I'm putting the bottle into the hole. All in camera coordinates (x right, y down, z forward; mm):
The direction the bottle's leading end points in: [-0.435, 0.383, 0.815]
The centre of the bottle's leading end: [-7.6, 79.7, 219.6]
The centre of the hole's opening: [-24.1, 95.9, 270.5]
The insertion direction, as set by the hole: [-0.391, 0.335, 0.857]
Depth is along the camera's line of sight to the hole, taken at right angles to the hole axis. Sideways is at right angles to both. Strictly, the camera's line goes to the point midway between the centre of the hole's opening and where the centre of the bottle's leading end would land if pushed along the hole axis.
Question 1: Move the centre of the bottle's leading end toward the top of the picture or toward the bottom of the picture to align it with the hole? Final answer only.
up
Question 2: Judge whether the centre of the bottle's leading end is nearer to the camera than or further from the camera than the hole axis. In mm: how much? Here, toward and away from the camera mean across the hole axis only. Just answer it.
6 mm nearer
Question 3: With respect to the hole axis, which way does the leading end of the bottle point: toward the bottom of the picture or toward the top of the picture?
down
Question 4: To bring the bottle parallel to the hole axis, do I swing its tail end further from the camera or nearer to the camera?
nearer
